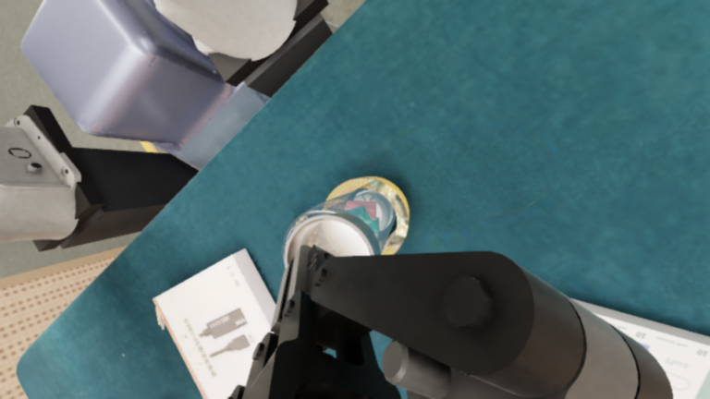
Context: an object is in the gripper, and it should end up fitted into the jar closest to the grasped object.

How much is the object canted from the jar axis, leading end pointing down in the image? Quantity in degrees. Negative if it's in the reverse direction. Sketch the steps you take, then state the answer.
Leading end at (341, 252)
10 mm back along its center line: (335, 257)
If it were straight, that would be at (336, 257)
The difference has a component of 0.7 px up in the image
At about 1.73 px/mm, that's 0.7 / 1.73 = 0.4 mm
Its rear end leans asin(0.4 / 10) = 2° that way, so its leading end points down in the image
Final answer: +2
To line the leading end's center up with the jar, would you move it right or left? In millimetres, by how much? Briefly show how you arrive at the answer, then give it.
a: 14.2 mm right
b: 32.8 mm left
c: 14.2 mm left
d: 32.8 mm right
Leading end at (341, 252), jar at (324, 255)
Gap along the axis ≈ 10.0 mm
Pushed straight in, it lands at (345, 247)
Its miss has a component of 21.3 px right
Scale that way ≈ 1.5 px/mm
Offset = 21.3 / 1.5 = 14.2 mm
Final answer: c
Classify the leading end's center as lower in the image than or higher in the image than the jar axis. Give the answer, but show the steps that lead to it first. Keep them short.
Leading end at (341, 252), jar at (324, 255)
Gap along the axis ≈ 10.0 mm
Pushed straight in, it lands at (345, 247)
Its miss has a component of 9.5 px up in the image
Scale that way ≈ 1.51 px/mm
Offset = 9.5 / 1.51 = 6.3 mm
Final answer: Higher
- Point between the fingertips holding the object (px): (312, 273)
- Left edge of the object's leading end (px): (305, 249)
